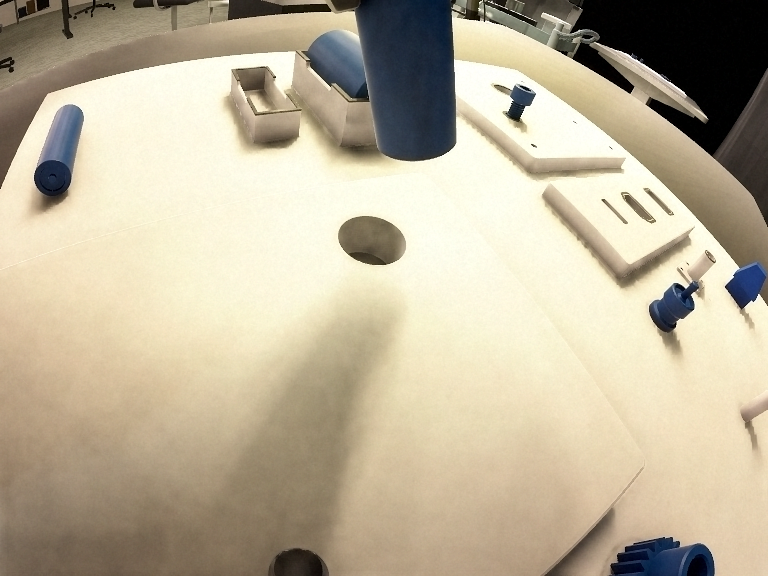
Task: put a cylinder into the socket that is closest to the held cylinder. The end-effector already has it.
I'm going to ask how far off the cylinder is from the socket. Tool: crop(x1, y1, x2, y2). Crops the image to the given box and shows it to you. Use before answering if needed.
crop(240, 0, 620, 380)
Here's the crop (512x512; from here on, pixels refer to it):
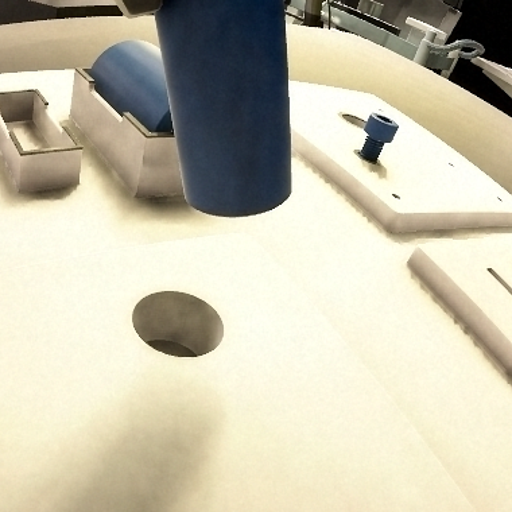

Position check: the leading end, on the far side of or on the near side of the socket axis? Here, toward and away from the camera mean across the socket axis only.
far side

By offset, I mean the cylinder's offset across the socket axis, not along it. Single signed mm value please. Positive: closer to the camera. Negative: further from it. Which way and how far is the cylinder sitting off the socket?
-2

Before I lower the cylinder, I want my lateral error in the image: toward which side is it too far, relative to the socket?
The right.

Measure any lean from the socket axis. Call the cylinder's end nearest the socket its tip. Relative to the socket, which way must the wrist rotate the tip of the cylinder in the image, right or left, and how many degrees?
Left, 19 degrees
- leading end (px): [238, 191]
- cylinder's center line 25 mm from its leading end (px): [221, 29]
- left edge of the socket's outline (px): [133, 308]
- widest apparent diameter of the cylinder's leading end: 107 px
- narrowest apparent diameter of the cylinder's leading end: 51 px
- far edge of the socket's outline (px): [187, 293]
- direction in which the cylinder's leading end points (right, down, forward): [0.13, 0.63, 0.77]
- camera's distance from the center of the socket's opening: 9.1 cm

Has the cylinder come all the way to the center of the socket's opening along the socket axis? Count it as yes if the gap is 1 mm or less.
no
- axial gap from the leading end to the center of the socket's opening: 27 mm
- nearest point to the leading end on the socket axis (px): [214, 192]
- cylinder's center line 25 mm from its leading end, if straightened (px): [288, 35]
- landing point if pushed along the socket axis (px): [198, 318]
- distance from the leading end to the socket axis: 4 mm
